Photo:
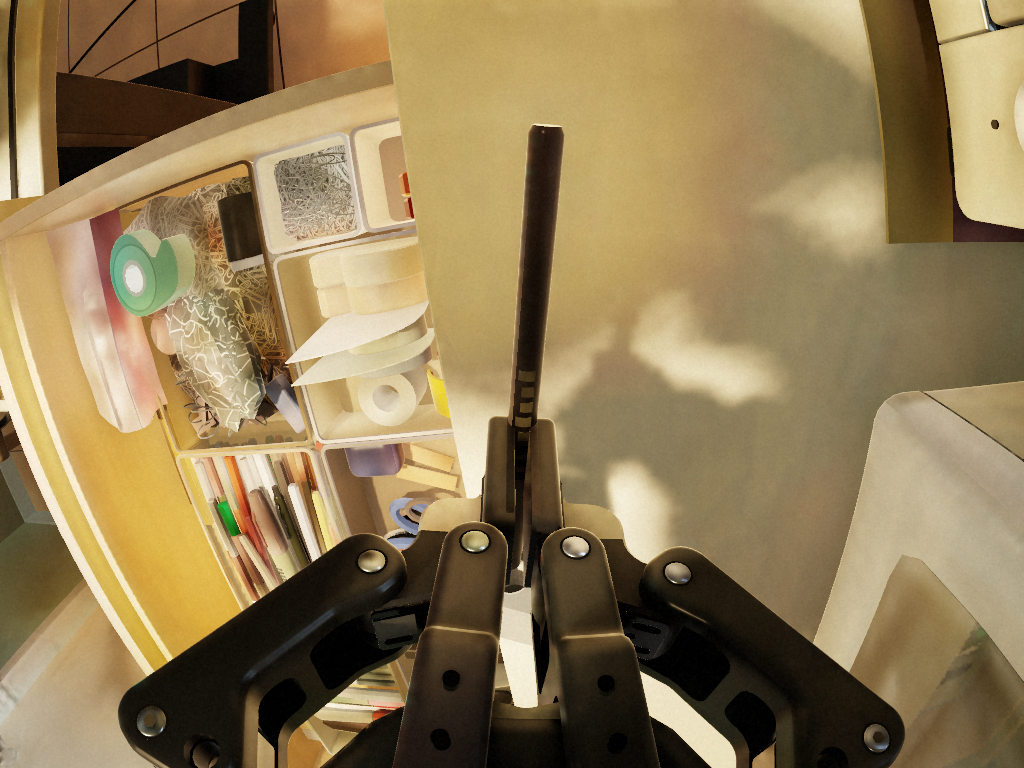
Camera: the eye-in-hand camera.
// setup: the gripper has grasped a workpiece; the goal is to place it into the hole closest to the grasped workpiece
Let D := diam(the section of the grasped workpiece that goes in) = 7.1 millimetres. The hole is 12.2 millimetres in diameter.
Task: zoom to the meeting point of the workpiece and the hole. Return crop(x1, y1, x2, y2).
crop(460, 530, 560, 630)
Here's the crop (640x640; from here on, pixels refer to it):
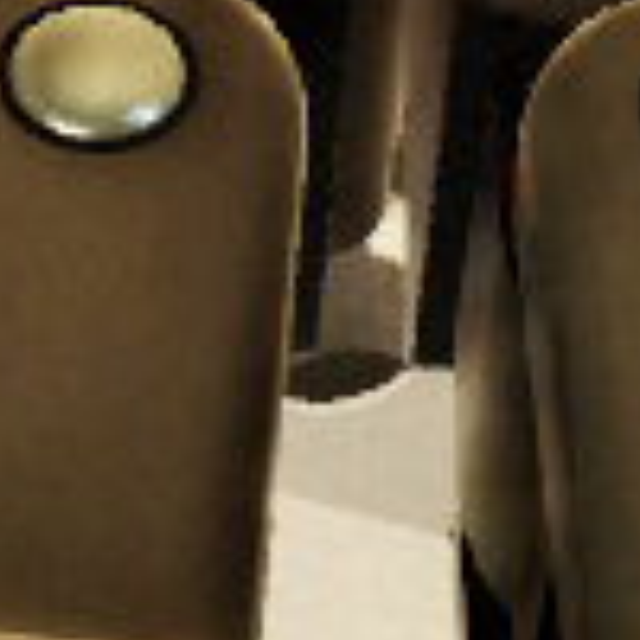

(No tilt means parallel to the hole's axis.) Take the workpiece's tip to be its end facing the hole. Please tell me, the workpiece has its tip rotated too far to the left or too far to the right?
Too far to the left.

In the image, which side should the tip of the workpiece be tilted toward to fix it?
Right

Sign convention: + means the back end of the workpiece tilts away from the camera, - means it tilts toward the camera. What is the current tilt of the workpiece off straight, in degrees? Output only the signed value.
+12

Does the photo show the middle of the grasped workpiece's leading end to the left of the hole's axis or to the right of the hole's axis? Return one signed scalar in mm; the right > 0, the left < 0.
0
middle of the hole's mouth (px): [322, 292]
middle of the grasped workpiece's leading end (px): [312, 283]
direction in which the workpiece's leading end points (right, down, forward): [-0.06, 0.85, 0.53]
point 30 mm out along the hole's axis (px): [266, 7]
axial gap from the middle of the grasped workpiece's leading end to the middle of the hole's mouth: 2 mm
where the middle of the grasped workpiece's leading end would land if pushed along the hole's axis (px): [315, 297]
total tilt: 15°
